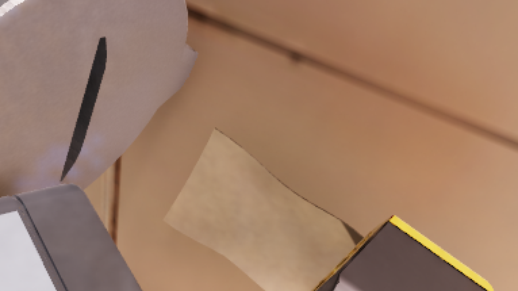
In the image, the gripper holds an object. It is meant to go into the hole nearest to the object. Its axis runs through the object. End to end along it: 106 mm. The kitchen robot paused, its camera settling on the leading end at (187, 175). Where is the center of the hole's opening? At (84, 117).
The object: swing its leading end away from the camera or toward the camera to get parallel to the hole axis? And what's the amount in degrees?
0°
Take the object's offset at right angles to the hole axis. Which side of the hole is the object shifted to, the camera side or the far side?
The far side, 34.0 mm.
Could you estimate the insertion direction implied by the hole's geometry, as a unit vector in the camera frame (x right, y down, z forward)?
[-0.79, -0.61, -0.03]
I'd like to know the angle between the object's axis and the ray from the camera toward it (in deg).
82
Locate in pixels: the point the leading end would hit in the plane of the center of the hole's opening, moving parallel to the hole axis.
(128, 130)
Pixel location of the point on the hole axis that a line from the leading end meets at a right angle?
(163, 177)
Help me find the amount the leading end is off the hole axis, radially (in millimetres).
34.4
